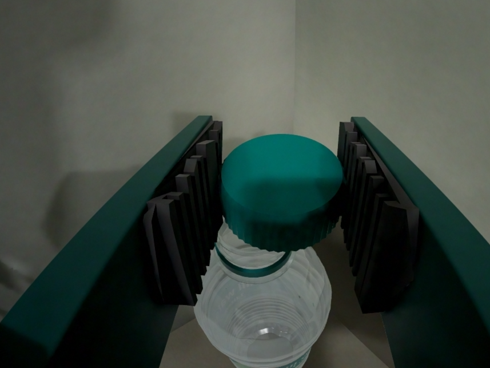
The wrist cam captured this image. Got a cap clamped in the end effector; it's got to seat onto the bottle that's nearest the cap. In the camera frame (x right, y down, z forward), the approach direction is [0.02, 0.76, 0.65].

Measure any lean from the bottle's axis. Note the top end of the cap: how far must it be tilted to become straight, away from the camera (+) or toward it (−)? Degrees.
-3°
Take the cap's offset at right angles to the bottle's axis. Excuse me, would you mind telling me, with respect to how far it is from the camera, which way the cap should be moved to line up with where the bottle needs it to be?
Farther from the camera
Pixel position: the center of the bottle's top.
[251, 219]
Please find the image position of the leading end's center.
[281, 202]
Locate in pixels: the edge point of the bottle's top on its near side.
[252, 255]
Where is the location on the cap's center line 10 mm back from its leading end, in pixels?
[281, 174]
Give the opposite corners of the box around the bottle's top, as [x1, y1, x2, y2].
[211, 190, 291, 255]
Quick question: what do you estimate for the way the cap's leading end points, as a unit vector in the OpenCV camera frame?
[0.02, 0.79, 0.61]
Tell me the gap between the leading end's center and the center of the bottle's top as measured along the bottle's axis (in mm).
22
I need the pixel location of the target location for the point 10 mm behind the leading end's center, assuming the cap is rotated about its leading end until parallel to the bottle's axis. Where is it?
[281, 176]
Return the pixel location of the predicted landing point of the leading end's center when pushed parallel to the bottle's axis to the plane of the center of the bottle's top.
[281, 244]
